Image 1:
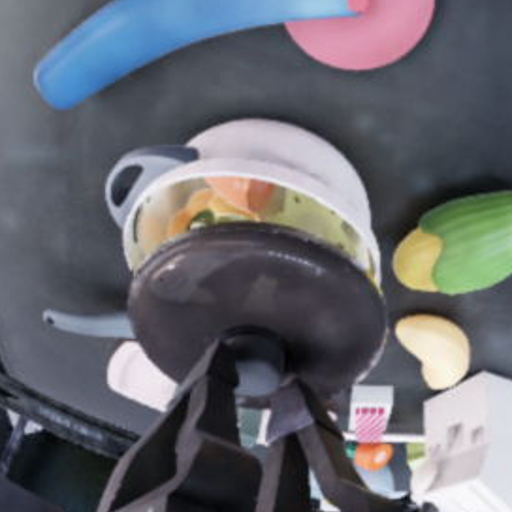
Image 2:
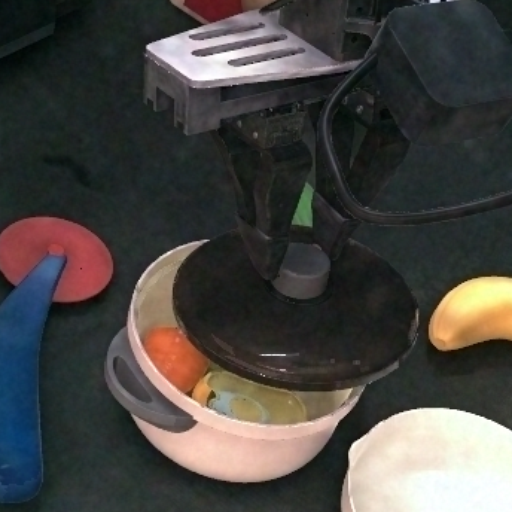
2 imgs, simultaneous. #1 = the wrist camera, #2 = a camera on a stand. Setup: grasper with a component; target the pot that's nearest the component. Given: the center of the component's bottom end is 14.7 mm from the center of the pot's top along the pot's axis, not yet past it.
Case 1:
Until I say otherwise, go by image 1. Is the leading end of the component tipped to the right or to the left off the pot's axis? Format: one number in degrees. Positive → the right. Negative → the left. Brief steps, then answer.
Leading end at (256, 327)
20 mm back along its center line: (251, 361)
If it were straight, that would be at (248, 365)
The difference has a component of 2.6 px to the right
At about 2.44 px/mm, that's 2.6 / 2.44 = 1.1 mm
Its rear end leans asin(1.1 / 20) = 3° that way, so its leading end points to the left
So: -3

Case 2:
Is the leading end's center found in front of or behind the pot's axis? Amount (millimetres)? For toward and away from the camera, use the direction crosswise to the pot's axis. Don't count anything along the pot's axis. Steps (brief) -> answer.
Image 1: leading end at (256, 327), pot at (246, 279)
Image 2: leading end at (294, 310), pot at (253, 327)
Let g be the gap along the axis, d the offset away from image 1's camera, and s the offset to the right in image 1
s ≈ 9.1 mm
In image 1 it looks 19.5 mm out along the axis: 0.79 g + 0.62 d - 0.02 s = 19.5
In image 2 it looks 14.9 mm across the axis (right is positive): 0.97 d + 0.24 s = 14.9
Solving: g = 14.6 mm, d = 13.1 mm
So: behind, 13.1 mm

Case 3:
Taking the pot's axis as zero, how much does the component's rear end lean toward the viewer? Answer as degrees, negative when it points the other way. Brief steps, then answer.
If it were straight, the component would be seen about 58° from end-on
It's seen about 47° from end-on
Its rear end leans 58 - 47 = 11° toward the viewer, so its leading end points away from the viewer
So: 11
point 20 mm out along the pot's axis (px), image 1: (237, 316)
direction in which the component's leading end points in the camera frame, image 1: [0.03, -0.45, 0.89]
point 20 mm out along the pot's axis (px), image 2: (264, 298)
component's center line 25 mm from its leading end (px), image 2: (302, 267)
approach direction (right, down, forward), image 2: [-0.24, 0.69, 0.69]
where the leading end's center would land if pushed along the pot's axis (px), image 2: (286, 331)
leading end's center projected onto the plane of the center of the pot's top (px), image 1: (262, 301)

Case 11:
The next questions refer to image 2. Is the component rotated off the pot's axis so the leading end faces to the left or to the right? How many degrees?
right, 9°
